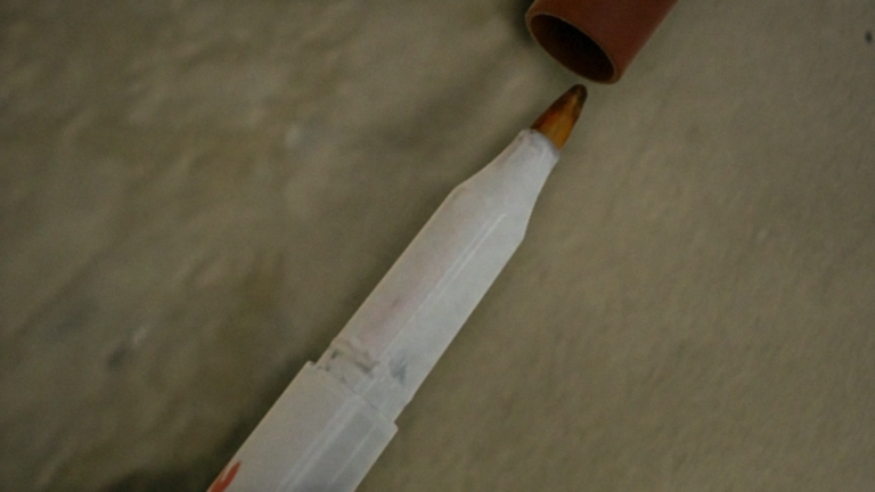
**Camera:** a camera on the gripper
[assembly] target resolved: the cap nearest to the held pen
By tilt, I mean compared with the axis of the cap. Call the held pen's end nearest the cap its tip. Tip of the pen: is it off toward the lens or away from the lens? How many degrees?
Away from the lens, 5°
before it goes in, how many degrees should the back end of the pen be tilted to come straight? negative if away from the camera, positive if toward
-5°
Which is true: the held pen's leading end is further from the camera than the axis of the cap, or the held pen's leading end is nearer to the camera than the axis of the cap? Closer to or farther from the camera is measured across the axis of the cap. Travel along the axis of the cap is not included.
Further
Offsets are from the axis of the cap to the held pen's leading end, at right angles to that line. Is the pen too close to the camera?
No.
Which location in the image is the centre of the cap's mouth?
(571, 48)
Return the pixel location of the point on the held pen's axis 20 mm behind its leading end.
(462, 249)
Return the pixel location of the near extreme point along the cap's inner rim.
(582, 31)
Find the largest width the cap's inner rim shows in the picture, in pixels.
99
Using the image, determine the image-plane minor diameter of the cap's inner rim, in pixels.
37
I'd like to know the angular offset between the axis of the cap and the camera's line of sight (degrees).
68
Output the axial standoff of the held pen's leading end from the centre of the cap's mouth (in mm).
2
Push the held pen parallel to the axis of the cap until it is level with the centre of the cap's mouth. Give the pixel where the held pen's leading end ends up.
(592, 74)
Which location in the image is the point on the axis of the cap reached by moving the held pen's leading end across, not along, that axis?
(562, 60)
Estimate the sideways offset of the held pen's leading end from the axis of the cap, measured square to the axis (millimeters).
4
